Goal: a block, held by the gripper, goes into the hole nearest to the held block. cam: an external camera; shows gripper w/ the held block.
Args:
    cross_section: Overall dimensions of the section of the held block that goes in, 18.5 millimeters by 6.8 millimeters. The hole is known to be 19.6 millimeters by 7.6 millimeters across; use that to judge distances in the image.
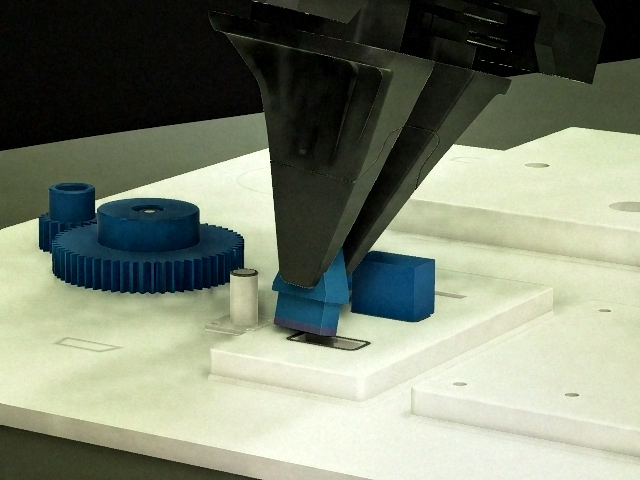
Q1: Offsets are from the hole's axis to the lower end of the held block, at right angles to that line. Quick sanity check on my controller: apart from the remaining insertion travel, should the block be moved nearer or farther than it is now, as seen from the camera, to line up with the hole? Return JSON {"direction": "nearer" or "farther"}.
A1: {"direction": "nearer"}
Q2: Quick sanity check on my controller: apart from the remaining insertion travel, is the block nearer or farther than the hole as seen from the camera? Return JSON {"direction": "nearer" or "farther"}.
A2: {"direction": "farther"}
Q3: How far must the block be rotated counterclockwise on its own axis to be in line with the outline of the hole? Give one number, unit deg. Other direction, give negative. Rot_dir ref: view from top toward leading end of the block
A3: 12.4
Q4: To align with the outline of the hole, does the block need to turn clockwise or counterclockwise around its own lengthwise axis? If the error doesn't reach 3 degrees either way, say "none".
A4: Counterclockwise
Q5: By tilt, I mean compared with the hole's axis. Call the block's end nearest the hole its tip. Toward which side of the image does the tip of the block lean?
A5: Left
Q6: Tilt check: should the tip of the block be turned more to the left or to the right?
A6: right
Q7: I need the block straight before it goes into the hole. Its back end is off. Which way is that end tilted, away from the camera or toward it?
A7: Away from the camera.
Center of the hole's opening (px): [328, 340]
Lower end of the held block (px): [304, 330]
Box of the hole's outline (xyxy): [291, 332, 365, 349]
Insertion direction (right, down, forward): [-0.01, 0.97, 0.23]
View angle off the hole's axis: 74.3 degrees
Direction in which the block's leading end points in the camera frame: [-0.16, 0.99, 0.03]
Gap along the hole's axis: 1.6 mm
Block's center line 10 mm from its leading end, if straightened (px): [304, 296]
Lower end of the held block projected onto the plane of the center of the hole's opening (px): [304, 335]
